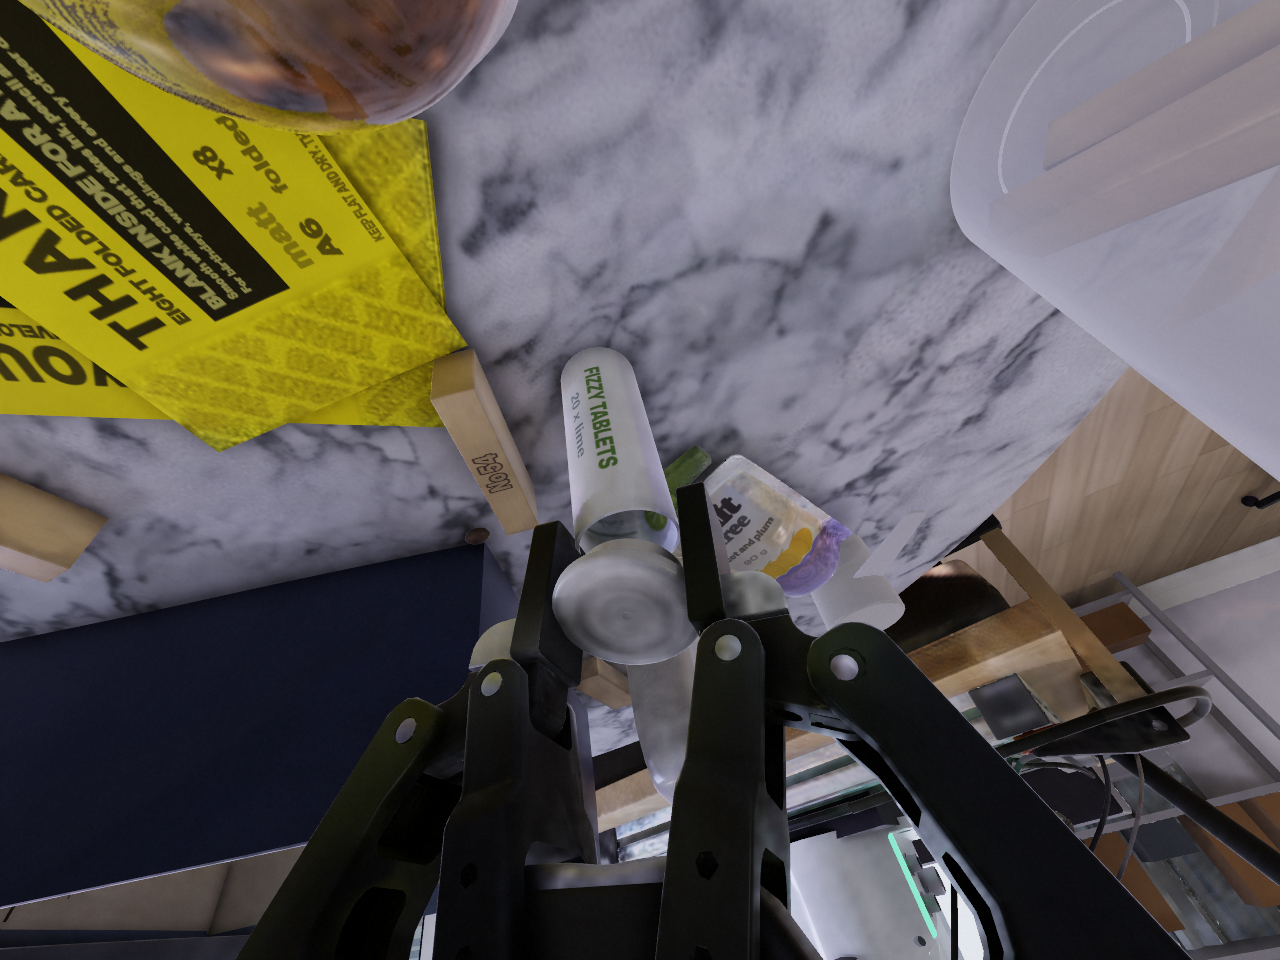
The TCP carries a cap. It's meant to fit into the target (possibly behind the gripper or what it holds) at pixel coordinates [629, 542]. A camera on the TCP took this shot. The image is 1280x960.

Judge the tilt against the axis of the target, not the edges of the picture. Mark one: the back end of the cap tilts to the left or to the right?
left
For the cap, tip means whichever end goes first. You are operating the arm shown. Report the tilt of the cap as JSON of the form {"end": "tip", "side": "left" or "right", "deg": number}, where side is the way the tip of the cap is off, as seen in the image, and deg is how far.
{"end": "tip", "side": "right", "deg": 13}
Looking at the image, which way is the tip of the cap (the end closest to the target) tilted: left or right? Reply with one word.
right
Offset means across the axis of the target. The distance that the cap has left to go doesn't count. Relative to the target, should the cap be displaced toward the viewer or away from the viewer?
Away from the viewer
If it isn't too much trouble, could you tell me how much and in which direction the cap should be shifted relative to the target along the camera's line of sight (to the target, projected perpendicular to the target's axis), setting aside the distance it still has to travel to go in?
5.9 mm away from the camera
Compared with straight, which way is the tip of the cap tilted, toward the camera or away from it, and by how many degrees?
Away from the camera, 16°
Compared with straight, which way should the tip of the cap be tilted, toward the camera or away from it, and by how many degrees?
Toward the camera, 16°
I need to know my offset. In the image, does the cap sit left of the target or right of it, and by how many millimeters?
Left of it, 1.2 mm
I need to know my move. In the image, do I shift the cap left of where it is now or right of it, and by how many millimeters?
Right of it, 1.2 mm
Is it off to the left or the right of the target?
left
